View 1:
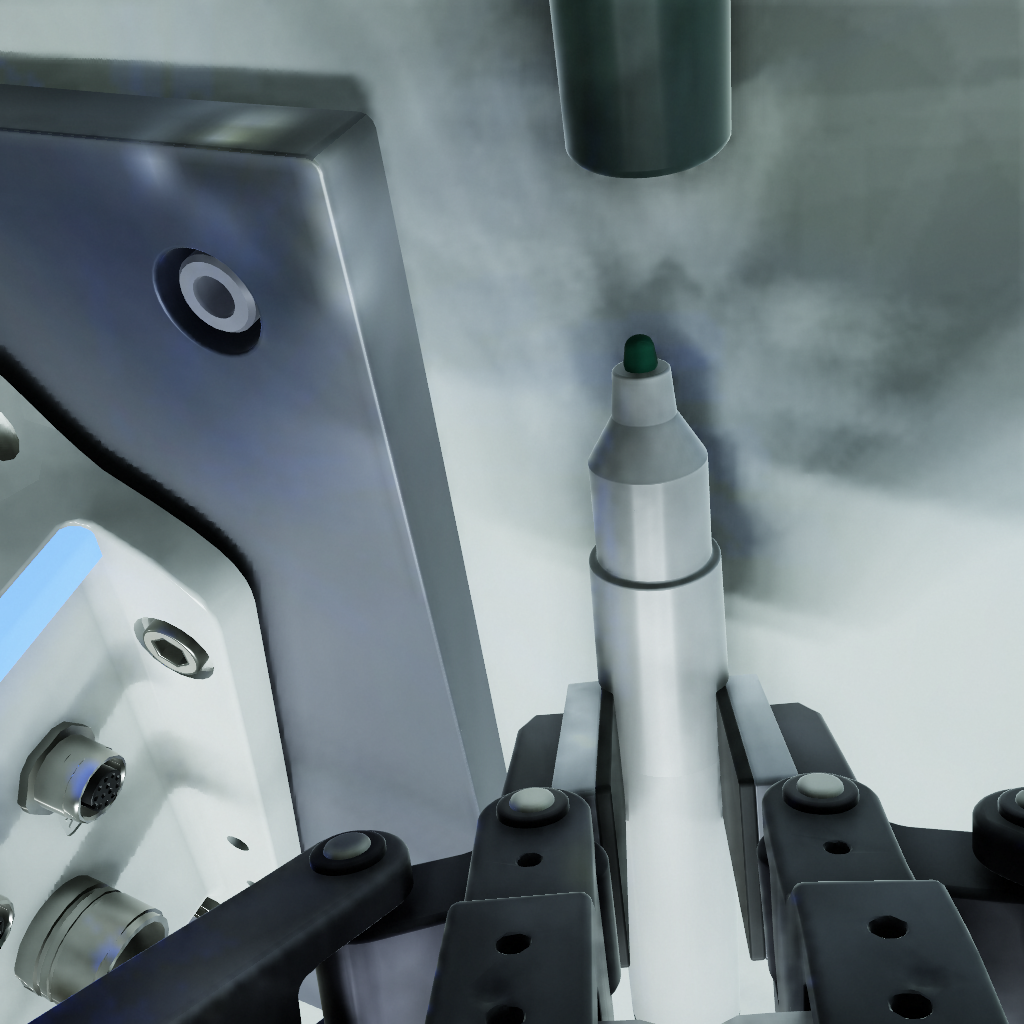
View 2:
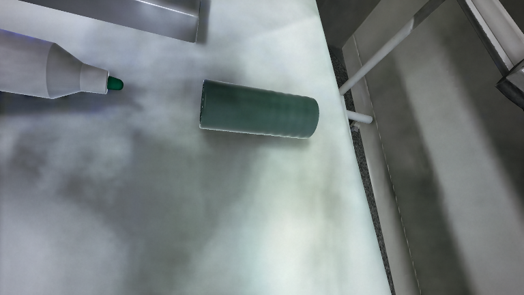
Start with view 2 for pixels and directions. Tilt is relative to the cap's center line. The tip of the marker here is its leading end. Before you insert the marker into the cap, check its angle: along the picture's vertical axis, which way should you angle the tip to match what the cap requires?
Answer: Up
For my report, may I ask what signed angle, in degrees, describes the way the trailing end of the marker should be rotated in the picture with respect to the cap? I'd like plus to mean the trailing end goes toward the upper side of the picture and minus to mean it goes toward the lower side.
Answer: -4°
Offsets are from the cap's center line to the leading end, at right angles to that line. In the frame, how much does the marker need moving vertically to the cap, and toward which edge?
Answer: 2.3 mm, toward the bottom edge
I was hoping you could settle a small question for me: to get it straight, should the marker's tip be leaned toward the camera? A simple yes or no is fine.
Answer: Yes
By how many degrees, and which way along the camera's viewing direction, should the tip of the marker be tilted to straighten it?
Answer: 14° toward the camera
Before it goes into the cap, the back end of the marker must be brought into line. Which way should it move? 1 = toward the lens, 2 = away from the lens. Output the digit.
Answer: 2
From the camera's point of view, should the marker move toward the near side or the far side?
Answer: Toward the near side.
